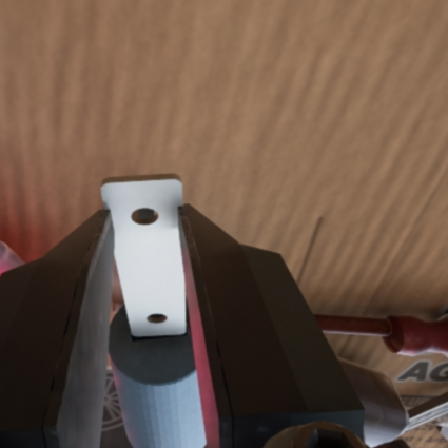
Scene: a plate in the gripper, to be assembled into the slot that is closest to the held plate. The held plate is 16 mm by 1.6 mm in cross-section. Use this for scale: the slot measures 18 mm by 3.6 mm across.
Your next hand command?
Tilt the plate's tail end 11 deg farther from the camera, pivoting on its leading end. Roll it 4 deg counterclockwise, as seen from its tail end. Move the plate 2.7 mm farther from the camera. Then guide it straight in.

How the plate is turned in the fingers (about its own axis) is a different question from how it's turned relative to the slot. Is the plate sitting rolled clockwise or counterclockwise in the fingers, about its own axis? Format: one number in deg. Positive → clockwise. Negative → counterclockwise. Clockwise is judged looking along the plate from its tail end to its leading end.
+1

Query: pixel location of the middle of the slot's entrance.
(159, 333)

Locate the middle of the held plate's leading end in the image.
(158, 332)

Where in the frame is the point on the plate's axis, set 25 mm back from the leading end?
(153, 290)

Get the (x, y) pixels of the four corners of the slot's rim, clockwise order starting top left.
(129, 331), (187, 324), (189, 334), (130, 341)

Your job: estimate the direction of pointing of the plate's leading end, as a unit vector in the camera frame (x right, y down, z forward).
[0.07, 0.70, 0.71]

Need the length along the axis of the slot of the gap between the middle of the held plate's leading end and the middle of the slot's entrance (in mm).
4.0

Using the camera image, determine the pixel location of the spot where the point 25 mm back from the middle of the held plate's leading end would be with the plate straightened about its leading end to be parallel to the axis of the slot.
(152, 275)

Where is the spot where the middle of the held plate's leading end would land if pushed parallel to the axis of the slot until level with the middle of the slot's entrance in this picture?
(159, 340)
